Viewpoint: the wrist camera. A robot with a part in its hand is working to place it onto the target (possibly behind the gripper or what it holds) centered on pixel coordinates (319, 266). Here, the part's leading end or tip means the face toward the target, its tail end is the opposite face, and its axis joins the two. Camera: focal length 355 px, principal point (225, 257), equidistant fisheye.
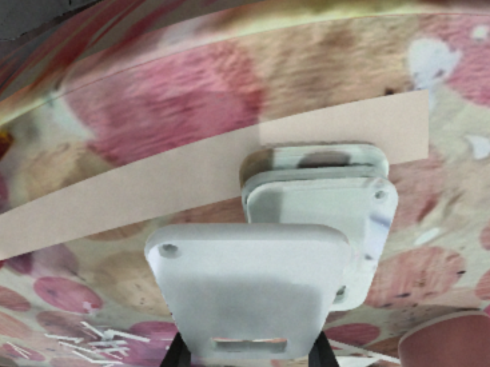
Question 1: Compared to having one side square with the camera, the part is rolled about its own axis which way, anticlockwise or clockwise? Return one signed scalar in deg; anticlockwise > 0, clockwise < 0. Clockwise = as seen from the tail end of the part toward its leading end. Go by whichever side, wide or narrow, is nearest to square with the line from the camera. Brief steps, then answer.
Across its leading end, its midline runs from (171, 303) to (326, 305)
Square to the camera, that would run from (171, 302) to (326, 305)
So it's rolled about 1° anticlockwise
=> 1
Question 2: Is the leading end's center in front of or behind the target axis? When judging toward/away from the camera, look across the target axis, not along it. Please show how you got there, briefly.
Leading end at (249, 305), target at (319, 266)
Gap along the axis ≈ 27.1 mm
Pushed straight on, it lands at (249, 232)
Its miss has a component of 38.7 px toward the viewer
Scale that way ≈ 1.66 px/mm
Offset = 38.7 / 1.66 = 23.3 mm
=> In front
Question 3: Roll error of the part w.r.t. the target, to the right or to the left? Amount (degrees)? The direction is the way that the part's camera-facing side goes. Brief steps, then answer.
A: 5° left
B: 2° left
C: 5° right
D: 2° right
Across its leading end, its midline runs from (171, 303) to (326, 305)
Matched to the target, that would run from (173, 306) to (327, 301)
So it's rolled about 5° to the right
=> C
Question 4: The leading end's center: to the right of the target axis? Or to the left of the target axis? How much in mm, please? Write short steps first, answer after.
Leading end at (249, 305), target at (319, 266)
Gap along the axis ≈ 27.1 mm
Pushed straight on, it lands at (249, 232)
Its miss has a component of 67.3 px to the left
Scale that way ≈ 2.8 px/mm
Offset = 67.3 / 2.8 = 24.0 mm
=> Left, 24.0 mm
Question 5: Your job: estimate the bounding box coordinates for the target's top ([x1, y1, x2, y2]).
[246, 184, 395, 315]
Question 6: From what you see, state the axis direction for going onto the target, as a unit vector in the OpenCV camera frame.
[0.04, -0.82, 0.58]
